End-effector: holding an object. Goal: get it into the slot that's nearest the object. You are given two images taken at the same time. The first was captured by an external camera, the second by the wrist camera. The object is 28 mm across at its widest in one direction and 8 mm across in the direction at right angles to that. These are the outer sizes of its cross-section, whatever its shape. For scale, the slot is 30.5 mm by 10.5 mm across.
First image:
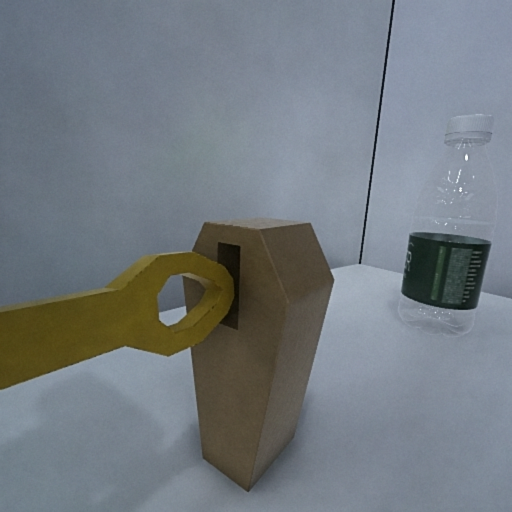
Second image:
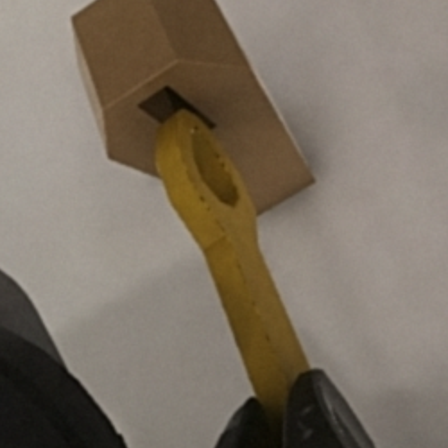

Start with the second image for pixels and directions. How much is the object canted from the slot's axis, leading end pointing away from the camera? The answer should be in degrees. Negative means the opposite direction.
3
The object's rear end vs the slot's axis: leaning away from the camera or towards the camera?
towards
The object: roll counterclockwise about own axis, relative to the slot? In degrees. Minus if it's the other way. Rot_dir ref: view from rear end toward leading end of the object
10
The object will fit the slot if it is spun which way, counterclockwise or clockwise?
clockwise
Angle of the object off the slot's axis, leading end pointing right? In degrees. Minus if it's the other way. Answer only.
1
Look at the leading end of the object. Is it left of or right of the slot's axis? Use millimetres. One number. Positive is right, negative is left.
0
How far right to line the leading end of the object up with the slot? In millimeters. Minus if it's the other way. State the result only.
0
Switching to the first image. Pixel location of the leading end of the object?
[225, 287]
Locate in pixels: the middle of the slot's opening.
[227, 286]
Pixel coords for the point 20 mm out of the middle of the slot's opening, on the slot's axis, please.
[183, 300]
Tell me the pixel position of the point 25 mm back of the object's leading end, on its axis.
[167, 302]
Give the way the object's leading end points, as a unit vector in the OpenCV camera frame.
[0.60, -0.10, 0.80]
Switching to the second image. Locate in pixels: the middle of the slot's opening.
[178, 116]
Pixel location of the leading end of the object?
[179, 118]
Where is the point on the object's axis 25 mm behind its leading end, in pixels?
[208, 193]
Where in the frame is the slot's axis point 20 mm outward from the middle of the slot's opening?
[203, 175]
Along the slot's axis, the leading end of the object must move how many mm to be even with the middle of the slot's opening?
1 mm
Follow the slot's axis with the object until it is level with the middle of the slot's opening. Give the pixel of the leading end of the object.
[178, 116]
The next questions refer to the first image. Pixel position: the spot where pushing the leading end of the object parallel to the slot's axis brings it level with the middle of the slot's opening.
[227, 286]
